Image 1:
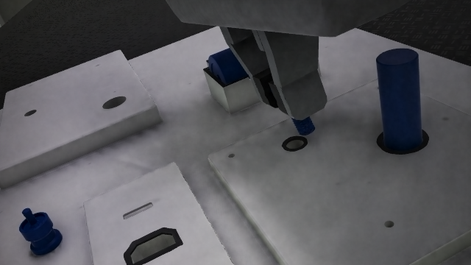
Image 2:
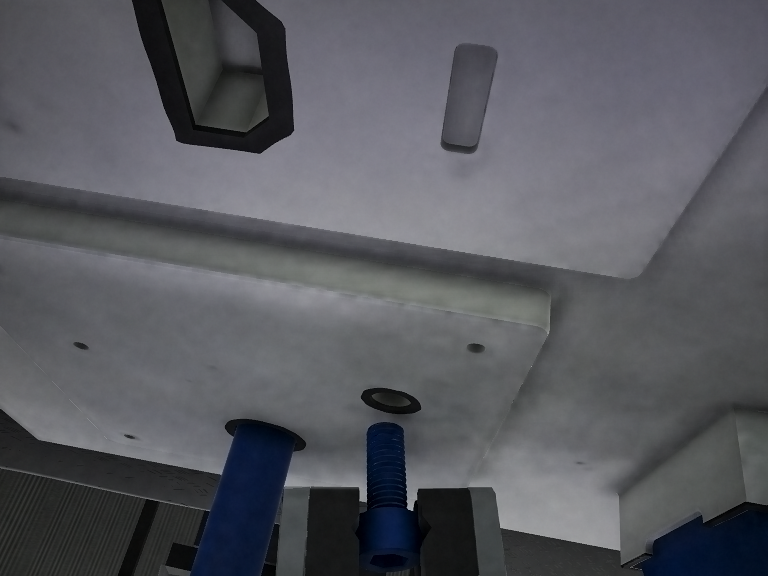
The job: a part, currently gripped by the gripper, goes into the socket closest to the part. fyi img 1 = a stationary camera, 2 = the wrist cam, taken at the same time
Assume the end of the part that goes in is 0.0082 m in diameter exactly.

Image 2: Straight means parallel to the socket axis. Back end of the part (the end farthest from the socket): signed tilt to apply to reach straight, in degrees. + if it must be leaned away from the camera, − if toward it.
10.5°
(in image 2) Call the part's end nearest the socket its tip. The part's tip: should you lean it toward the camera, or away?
toward
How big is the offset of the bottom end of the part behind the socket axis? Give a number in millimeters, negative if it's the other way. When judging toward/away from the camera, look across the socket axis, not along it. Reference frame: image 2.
7.7
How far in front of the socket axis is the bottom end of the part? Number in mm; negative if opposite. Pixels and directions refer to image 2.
-7.7
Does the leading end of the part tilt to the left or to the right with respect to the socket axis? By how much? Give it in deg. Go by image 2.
10.5 degrees left
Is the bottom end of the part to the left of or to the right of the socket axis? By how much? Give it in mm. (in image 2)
0.1 mm left
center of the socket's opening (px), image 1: (294, 143)
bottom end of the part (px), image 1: (307, 131)
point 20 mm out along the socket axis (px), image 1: (286, 108)
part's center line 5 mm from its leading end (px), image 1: (303, 122)
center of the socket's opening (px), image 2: (390, 401)
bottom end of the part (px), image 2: (385, 430)
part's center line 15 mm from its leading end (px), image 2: (387, 495)
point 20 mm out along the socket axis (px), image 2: (373, 496)
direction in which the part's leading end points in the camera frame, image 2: [-0.02, -0.73, 0.68]
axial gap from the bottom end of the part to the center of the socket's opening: 3.6 mm
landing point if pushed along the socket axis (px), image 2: (388, 415)
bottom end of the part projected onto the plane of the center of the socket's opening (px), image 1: (308, 137)
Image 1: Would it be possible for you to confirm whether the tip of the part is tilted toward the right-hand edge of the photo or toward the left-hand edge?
It is tilted toward the right-hand edge.
